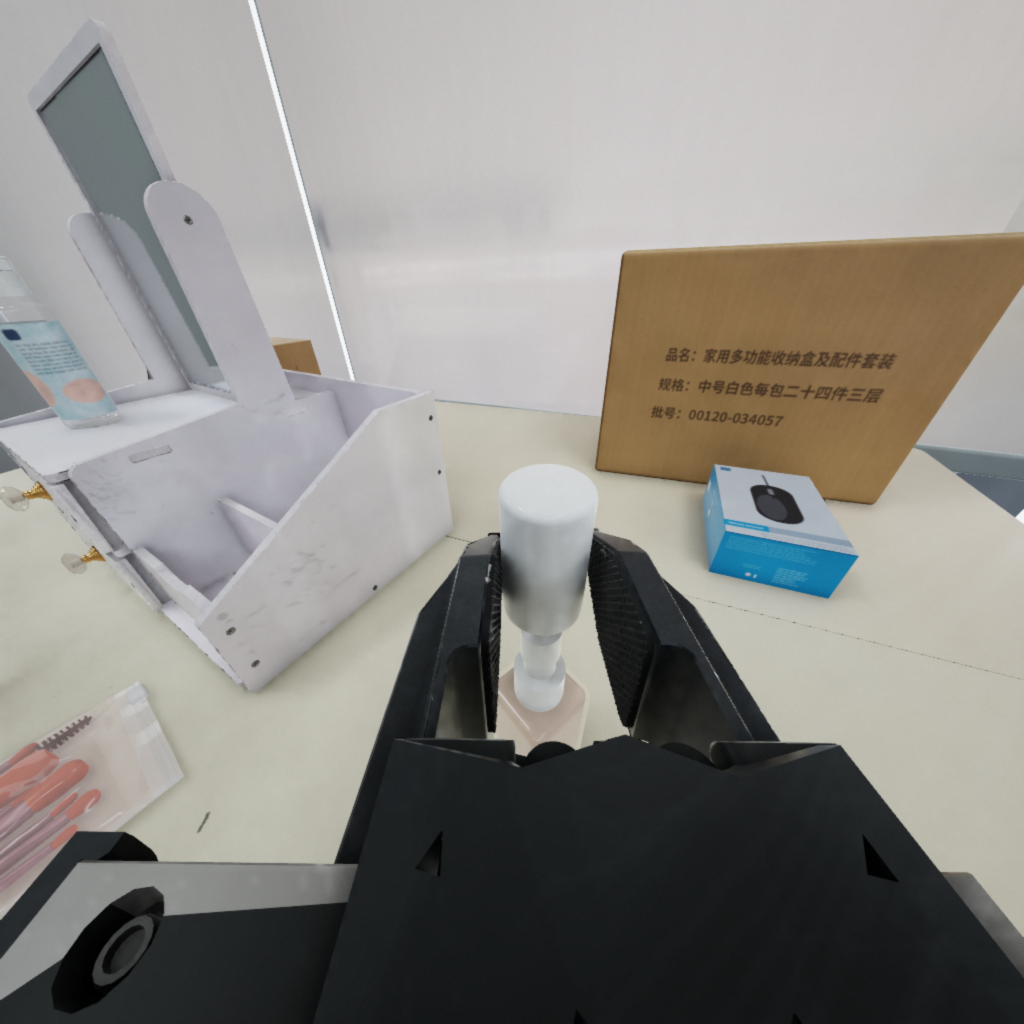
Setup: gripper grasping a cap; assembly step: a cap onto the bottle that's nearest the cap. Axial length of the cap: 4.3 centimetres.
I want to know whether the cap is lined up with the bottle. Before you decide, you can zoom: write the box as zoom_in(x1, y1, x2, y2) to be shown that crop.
zoom_in(410, 410, 700, 700)
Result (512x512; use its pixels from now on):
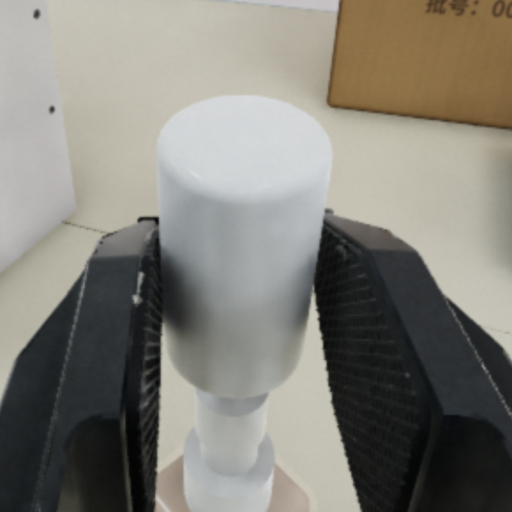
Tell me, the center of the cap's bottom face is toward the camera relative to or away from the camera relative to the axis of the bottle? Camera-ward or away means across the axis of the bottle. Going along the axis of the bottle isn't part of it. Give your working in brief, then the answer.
Bottom at (233, 337), bottle at (231, 381)
Gap along the axis ≈ 15.8 mm
Pushed straight on, it lands at (230, 394)
Its miss has a component of 13.6 px toward the camera
Scale that way ≈ 4.42 px/mm
Offset = 13.6 / 4.42 = 3.1 mm
Answer: toward
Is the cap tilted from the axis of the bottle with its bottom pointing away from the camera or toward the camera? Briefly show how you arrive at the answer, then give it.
If it were straight, the cap would be seen about 42° from end-on
It's seen about 37° from end-on
Its upper end leans 42 - 37 = 5° toward the camera, so its bottom points away from the camera
Answer: away
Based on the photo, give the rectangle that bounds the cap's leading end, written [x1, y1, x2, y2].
[164, 285, 303, 399]
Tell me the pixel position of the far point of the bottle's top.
(233, 351)
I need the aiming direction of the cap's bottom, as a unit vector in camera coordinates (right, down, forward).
[0.02, 0.78, 0.62]
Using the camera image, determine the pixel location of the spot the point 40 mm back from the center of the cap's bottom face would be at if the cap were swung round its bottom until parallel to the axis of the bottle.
(241, 137)
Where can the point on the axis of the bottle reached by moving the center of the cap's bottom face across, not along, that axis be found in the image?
(234, 324)
